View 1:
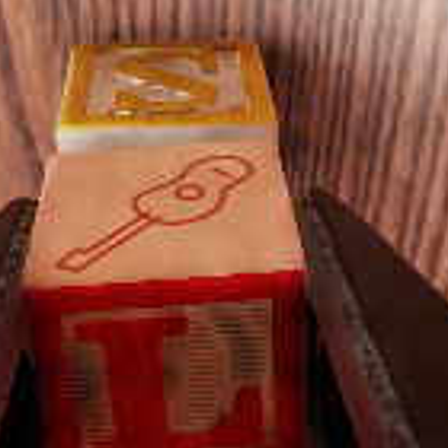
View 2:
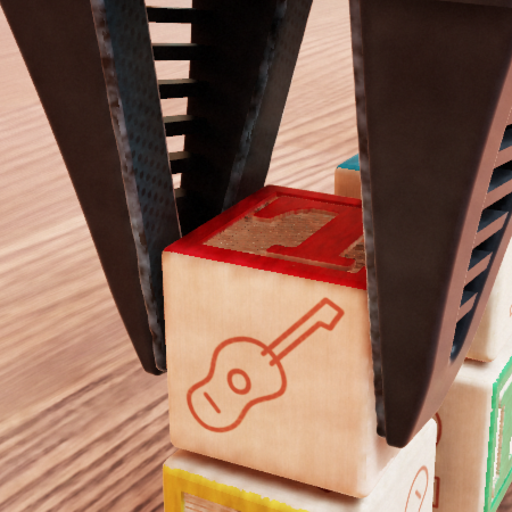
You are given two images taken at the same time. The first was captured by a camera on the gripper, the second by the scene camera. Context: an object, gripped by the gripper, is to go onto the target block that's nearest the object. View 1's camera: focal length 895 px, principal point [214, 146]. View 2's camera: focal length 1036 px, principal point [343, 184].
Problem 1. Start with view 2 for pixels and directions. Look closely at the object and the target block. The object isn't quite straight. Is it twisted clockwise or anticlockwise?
anticlockwise

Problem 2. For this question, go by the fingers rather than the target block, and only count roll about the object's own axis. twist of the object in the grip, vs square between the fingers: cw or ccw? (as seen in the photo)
ccw

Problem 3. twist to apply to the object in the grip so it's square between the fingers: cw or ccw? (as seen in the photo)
cw

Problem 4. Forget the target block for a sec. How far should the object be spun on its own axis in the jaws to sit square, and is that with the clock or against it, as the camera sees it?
2 degrees with the clock

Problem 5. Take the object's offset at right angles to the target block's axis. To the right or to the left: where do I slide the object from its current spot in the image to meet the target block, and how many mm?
To the left, 1 mm

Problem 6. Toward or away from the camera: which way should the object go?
Toward the camera

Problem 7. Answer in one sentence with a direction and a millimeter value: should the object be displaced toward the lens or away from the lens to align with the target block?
It should be displaced 1 mm toward the lens.

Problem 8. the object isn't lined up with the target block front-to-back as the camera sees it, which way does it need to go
forward, toward the camera
